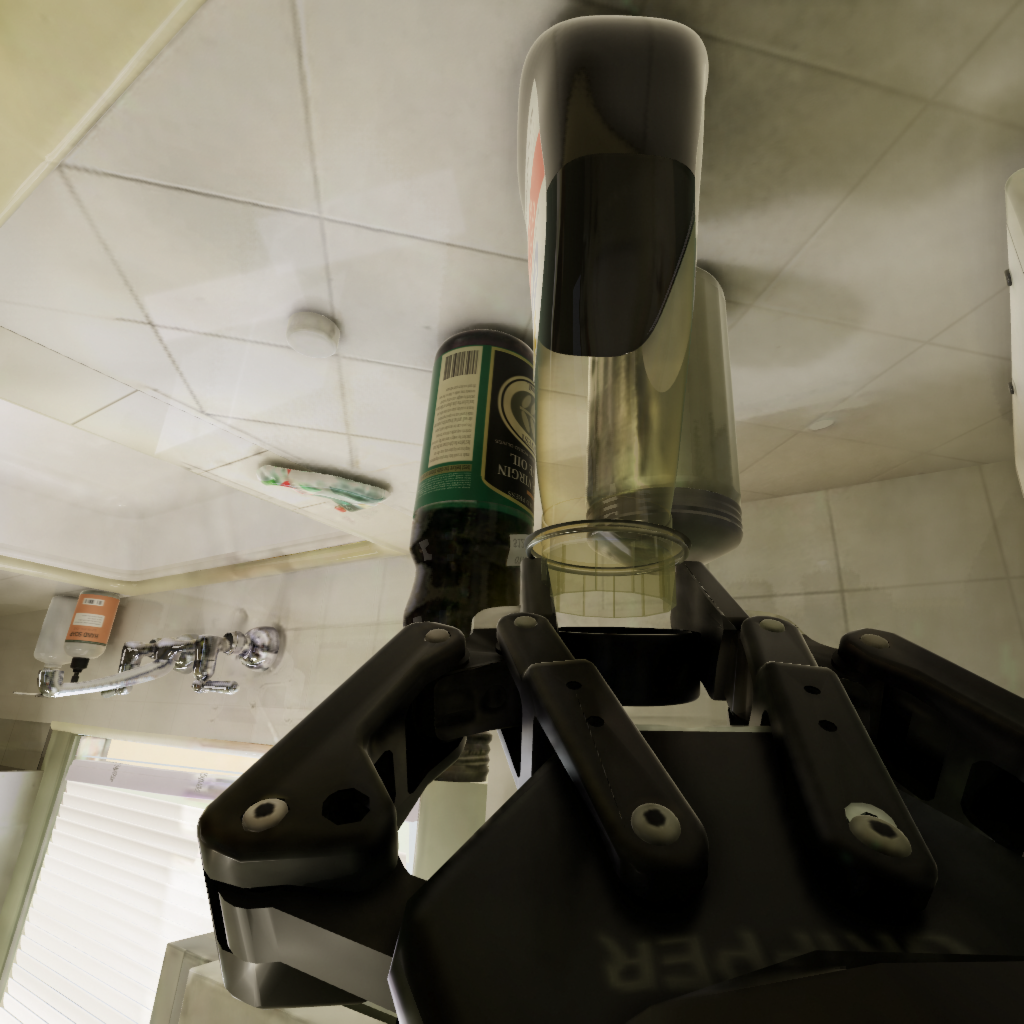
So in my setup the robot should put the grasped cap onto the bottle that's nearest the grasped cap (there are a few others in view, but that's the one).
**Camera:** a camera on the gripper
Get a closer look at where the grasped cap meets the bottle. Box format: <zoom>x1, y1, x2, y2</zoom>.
<zoom>510, 510, 760, 760</zoom>
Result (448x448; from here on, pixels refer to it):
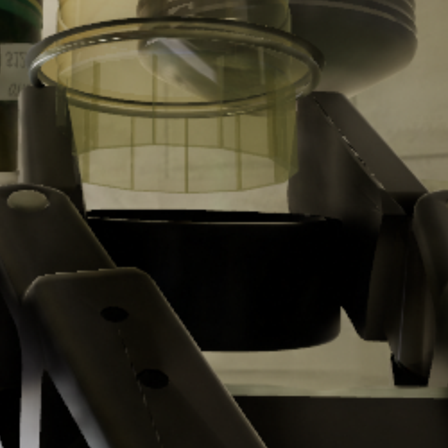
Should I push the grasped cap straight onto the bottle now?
Not yet. Tilt the grasped cap's back end 12 degrees closer to the camera, pivoting on its leading end. Move the grasped cap 3.3 mm left and 4.6 mm closer to the camera. Then slide it straight on.
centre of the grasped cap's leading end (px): (195, 214)
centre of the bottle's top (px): (171, 171)
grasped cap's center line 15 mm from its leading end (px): (196, 321)
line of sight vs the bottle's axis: 78 degrees
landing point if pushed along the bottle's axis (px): (194, 178)
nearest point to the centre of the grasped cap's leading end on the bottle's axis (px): (171, 208)
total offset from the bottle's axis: 5.7 mm
